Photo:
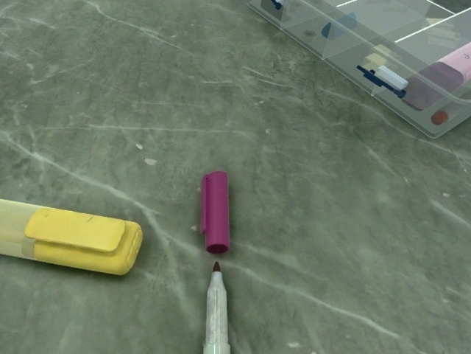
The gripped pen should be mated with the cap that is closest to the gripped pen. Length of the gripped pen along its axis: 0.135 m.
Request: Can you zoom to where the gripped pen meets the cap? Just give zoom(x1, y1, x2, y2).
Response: zoom(180, 240, 290, 350)
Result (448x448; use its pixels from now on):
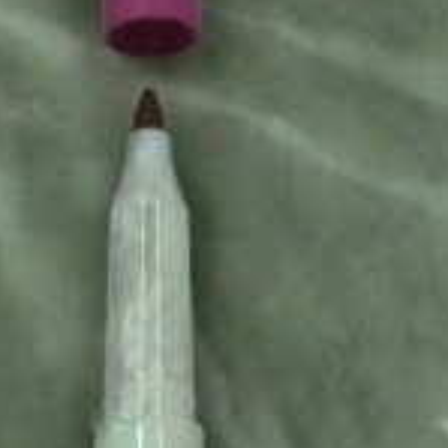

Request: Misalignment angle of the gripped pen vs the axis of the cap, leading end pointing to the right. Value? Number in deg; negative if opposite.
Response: 0.8

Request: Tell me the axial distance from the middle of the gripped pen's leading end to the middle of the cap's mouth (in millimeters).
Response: 5.5 mm

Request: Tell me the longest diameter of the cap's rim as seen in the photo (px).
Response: 84 px

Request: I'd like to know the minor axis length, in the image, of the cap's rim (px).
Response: 38 px

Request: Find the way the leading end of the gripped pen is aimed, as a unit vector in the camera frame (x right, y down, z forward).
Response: [-0.03, -0.76, 0.65]

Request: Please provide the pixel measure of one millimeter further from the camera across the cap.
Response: 4.1

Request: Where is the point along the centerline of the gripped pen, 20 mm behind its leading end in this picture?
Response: [149, 271]

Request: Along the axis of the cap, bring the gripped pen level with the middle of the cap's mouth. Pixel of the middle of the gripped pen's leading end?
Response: [148, 44]

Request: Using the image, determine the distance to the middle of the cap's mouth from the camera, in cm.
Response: 16.3 cm

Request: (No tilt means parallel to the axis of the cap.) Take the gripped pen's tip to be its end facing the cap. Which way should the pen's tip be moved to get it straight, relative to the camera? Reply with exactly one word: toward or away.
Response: toward

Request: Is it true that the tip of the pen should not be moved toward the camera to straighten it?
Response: No

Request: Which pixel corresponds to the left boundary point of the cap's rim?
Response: [109, 39]

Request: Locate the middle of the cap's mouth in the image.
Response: [152, 37]

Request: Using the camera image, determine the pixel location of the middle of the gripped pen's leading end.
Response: [149, 89]
